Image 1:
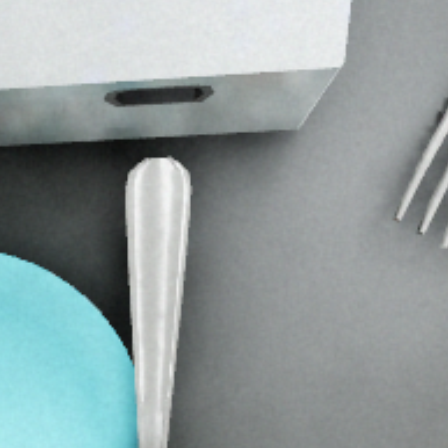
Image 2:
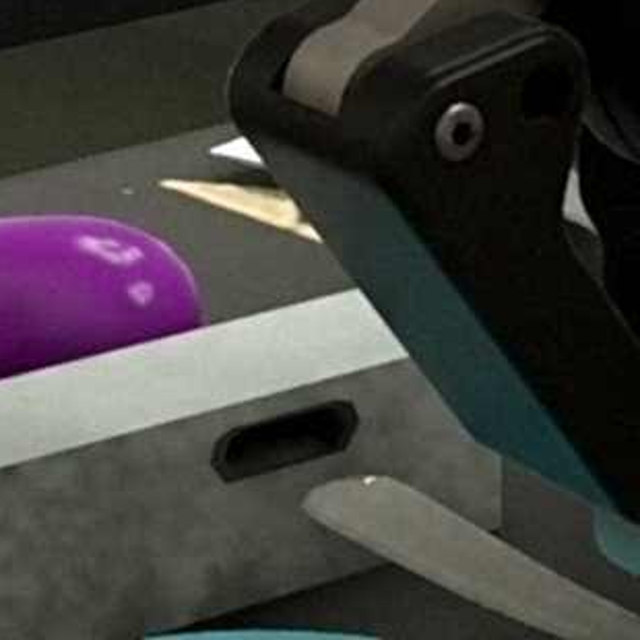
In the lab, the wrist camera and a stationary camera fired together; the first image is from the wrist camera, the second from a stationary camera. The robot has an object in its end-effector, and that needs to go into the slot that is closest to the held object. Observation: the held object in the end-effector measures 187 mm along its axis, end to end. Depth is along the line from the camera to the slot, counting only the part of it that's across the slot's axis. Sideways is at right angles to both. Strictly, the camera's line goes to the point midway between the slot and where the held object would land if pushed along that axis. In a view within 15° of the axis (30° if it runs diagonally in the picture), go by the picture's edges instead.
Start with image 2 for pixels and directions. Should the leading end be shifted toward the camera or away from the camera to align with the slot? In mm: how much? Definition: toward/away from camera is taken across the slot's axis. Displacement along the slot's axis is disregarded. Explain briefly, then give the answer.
Image 2: leading end at (333, 486), slot at (285, 440)
Image 1: leading end at (158, 158), slot at (158, 96)
Let g be the gap along the axis, d the offset away from image 2's camera, and s the offset downward in image 2
s ≈ 2.6 mm
In image 2 it looks 8.4 mm out along the axis: 0.65 g + 0.76 d = 8.4
In image 1 it looks 11.1 mm out along the axis: 0.93 g + 0.21 d + 0.3 s = 11.1
Solving: g = 10.7 mm, d = 1.9 mm
Answer: toward, 1.9 mm
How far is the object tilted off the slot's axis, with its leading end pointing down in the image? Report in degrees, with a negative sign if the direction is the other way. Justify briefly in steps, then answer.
Leading end at (333, 486)
30 mm back along its center line: (471, 566)
If it were straight, that would be at (475, 559)
The difference has a component of 8.1 px down in the image
At about 7.97 px/mm, that's 8.1 / 7.97 = 1.0 mm
Its rear end leans asin(1.0 / 30) = 2° that way, so its leading end points up in the image
Answer: -2
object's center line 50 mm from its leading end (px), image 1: (154, 373)
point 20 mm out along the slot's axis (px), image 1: (158, 200)
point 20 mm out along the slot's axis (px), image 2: (374, 485)
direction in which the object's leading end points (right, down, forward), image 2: [-0.48, -0.26, 0.84]
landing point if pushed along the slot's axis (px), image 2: (286, 462)
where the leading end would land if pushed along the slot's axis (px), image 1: (158, 102)
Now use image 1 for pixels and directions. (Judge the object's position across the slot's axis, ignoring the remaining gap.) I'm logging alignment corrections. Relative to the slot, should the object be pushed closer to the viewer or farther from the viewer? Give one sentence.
It should be pushed closer to the viewer.
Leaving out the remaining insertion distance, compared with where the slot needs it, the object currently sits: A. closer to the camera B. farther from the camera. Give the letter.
B
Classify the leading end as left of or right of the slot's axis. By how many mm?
right, 0.1 mm
